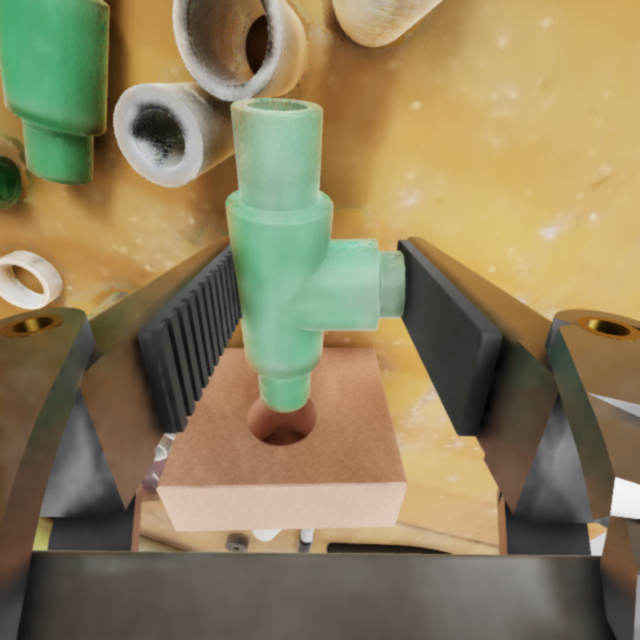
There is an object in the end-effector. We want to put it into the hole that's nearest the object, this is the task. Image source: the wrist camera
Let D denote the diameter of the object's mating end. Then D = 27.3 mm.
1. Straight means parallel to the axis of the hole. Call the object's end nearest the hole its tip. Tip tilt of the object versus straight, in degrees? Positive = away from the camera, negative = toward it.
+6°
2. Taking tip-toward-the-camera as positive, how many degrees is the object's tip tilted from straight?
-6 degrees
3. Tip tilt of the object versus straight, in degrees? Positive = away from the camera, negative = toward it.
+6°
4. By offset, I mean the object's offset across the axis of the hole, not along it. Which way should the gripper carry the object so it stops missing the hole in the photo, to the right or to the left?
It should carry it to the left.
